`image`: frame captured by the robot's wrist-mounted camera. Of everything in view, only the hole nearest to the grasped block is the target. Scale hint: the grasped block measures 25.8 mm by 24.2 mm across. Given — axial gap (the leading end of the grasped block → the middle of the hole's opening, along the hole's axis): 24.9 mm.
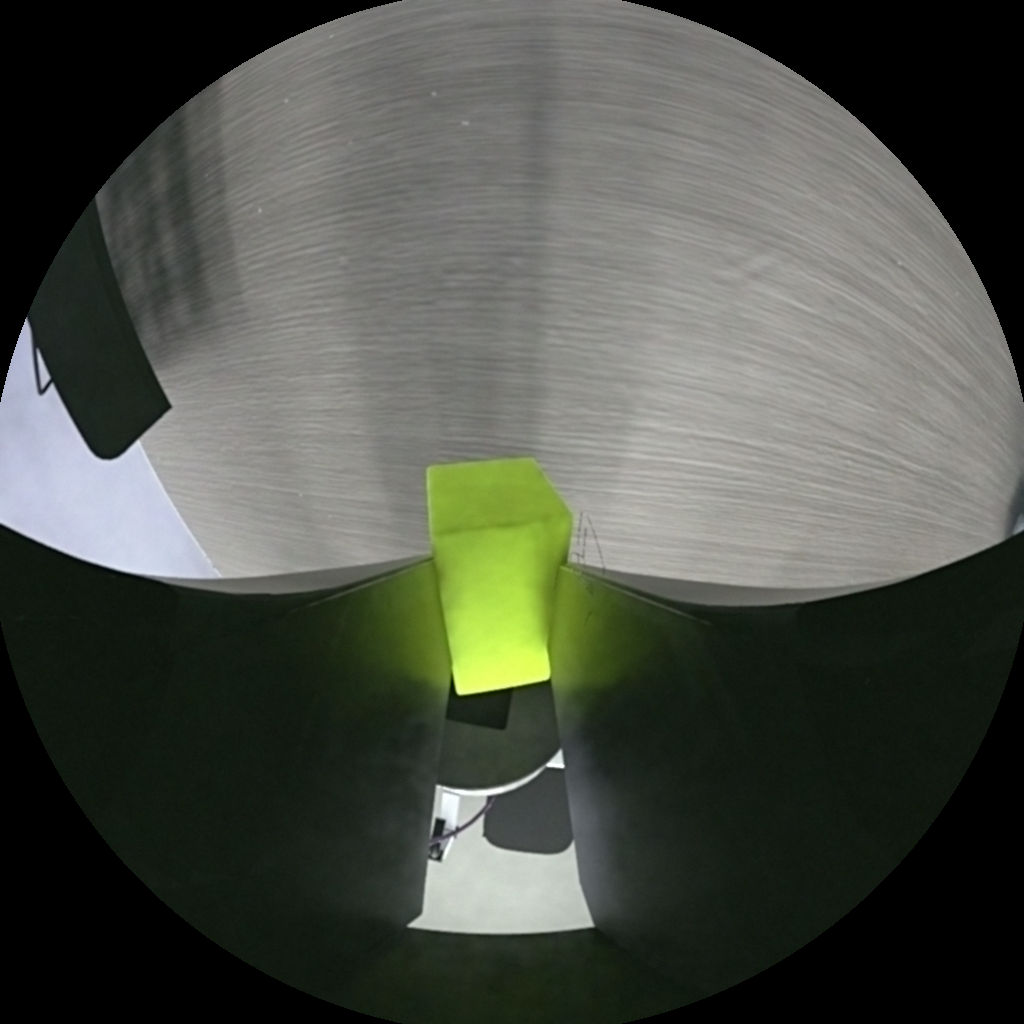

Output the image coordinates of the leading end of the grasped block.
(494, 650)
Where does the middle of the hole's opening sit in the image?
(470, 680)
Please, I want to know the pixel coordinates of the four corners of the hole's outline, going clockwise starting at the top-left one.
(440, 634), (520, 647), (505, 730), (416, 712)
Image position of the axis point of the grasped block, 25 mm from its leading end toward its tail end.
(493, 585)
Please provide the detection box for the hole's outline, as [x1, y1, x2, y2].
[416, 634, 520, 730]
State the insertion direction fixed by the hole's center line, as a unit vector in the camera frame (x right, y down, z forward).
[-0.02, 0.73, 0.68]
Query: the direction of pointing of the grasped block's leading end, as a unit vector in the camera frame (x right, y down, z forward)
[-0.02, 0.85, 0.52]
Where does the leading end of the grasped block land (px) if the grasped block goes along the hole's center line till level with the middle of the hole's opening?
(496, 681)
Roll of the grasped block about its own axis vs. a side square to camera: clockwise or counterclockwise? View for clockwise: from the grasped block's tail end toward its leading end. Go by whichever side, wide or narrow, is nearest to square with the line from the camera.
counterclockwise
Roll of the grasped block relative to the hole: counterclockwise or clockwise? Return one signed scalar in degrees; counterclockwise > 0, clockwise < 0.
22
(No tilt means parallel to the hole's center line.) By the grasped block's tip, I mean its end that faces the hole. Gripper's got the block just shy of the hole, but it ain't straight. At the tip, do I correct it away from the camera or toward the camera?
Away
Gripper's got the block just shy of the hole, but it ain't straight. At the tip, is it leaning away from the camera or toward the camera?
Toward
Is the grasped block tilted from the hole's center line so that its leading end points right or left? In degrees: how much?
1° left
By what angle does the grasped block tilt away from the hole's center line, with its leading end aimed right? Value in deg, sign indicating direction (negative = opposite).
-1
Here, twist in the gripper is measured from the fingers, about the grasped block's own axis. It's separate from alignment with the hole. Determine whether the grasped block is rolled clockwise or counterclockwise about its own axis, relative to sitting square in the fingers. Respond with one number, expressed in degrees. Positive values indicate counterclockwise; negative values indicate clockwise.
12
